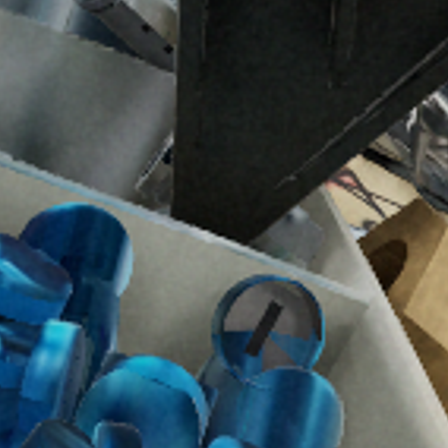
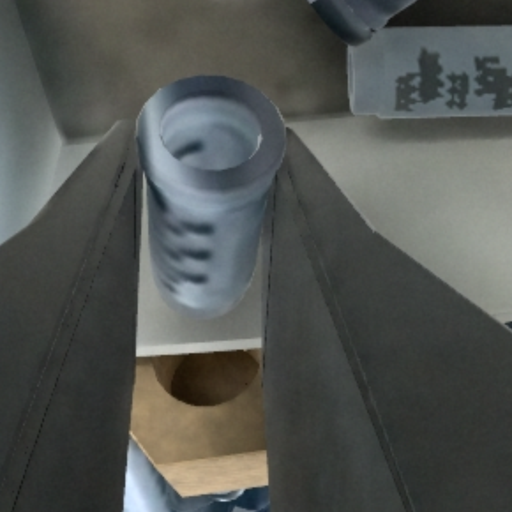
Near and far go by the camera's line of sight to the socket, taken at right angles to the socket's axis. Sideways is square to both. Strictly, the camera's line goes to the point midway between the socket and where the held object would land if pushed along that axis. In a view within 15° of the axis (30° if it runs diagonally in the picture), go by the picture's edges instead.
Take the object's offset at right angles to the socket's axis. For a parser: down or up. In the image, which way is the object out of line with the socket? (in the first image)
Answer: down

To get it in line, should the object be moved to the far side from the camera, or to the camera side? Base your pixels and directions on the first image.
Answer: To the camera side, 2 mm.

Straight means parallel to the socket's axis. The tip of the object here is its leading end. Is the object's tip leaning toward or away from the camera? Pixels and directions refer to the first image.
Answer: It's leaning toward the camera.
